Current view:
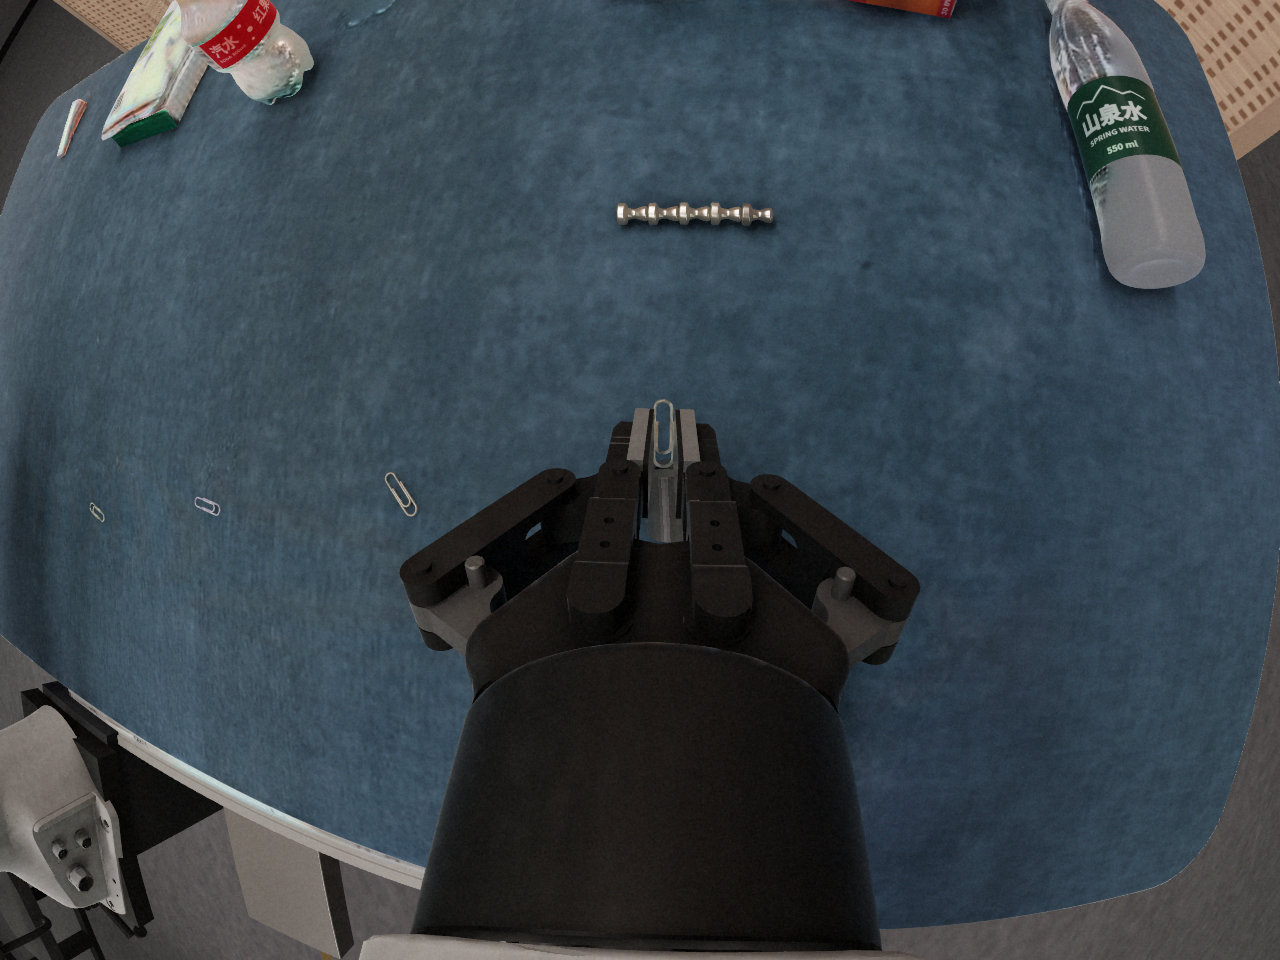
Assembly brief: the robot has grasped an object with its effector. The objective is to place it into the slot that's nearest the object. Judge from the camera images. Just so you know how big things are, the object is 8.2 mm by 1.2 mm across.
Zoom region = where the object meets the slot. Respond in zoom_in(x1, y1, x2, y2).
zoom_in(600, 380, 720, 500)
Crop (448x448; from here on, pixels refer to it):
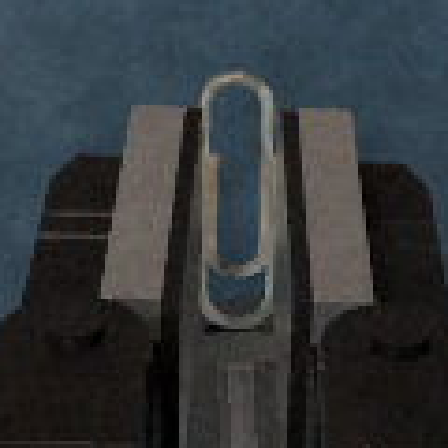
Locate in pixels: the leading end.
(235, 327)
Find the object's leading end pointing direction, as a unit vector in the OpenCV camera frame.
[0.00, 0.83, 0.56]
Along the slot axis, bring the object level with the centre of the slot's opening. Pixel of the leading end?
(235, 334)
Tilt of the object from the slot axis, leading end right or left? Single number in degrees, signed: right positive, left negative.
-4
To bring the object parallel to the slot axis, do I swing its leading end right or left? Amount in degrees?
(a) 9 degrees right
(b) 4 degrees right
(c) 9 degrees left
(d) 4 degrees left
b
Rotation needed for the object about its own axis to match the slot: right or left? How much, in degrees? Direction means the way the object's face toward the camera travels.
2 degrees left
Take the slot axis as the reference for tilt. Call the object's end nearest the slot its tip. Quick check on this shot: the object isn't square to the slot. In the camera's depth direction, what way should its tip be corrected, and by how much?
Toward the camera, 11°
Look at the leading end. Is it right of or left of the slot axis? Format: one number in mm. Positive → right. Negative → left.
-1.6
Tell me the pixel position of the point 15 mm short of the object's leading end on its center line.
(238, 197)
